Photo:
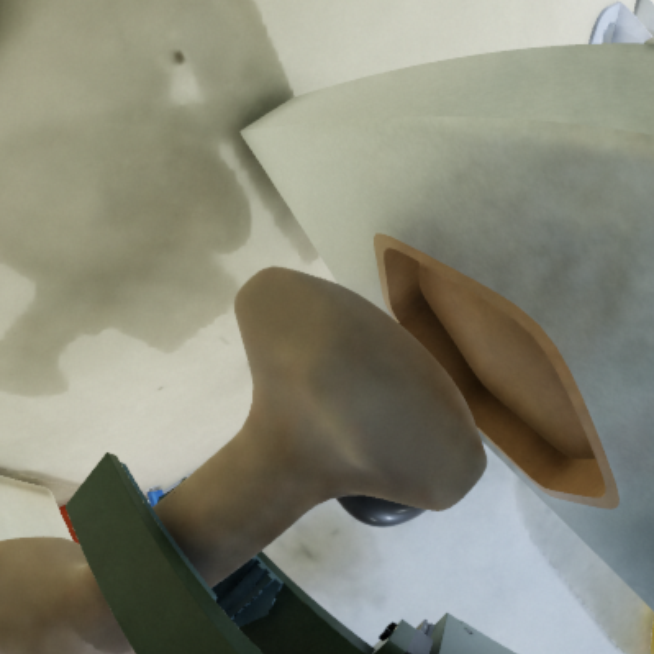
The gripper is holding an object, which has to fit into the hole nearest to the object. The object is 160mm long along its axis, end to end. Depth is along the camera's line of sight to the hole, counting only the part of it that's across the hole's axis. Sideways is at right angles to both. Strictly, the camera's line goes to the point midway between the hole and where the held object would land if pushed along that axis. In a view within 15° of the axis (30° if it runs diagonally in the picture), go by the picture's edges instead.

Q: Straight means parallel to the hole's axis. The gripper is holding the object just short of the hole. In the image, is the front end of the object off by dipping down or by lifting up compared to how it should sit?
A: up

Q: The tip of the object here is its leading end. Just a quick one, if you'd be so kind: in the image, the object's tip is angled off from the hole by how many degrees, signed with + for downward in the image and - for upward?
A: -8°

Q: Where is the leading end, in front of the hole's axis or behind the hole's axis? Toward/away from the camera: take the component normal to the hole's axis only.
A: Behind

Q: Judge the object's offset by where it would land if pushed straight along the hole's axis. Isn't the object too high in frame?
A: Yes

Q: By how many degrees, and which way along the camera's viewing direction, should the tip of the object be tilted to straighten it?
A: 2° toward the camera

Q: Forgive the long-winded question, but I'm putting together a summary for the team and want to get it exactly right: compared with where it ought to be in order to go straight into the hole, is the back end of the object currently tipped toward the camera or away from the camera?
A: Toward

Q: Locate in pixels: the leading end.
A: (401, 345)

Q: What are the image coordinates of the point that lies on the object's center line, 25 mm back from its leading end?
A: (331, 417)

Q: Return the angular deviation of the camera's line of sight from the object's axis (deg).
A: 78°

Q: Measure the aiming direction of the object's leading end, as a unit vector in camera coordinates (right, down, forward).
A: [0.71, -0.69, 0.15]

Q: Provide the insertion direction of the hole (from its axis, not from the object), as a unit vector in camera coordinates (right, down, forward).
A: [0.80, -0.60, 0.07]

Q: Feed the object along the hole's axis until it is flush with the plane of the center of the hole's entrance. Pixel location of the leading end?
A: (426, 325)
